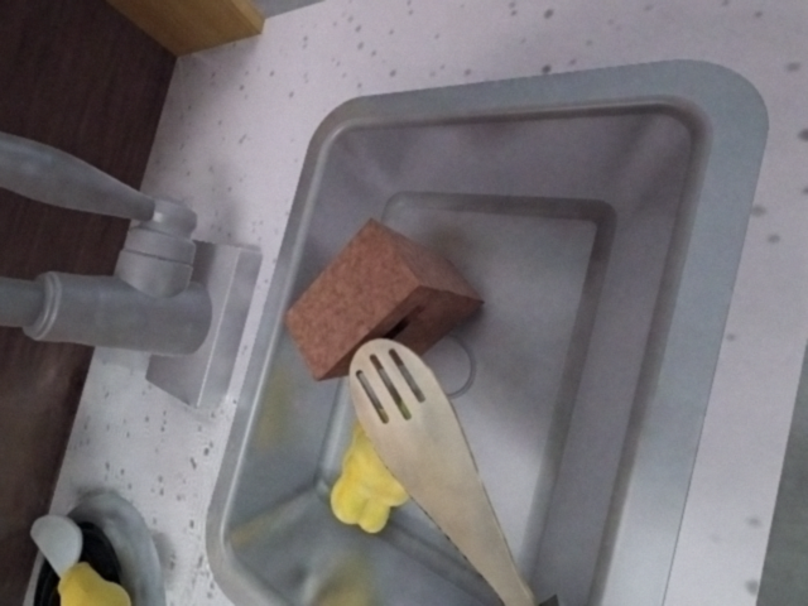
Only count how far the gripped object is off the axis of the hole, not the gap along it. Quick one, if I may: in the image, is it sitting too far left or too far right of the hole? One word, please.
left
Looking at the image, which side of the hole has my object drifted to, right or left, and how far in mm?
Left, 13 mm
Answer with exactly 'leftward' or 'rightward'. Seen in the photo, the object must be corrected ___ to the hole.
rightward
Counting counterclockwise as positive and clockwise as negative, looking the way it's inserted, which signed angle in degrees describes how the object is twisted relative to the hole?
-20°
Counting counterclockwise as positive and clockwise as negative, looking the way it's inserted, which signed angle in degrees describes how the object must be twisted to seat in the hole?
20°
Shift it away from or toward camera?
Away
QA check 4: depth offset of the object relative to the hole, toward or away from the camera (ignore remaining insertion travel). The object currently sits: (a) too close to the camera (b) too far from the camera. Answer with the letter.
a
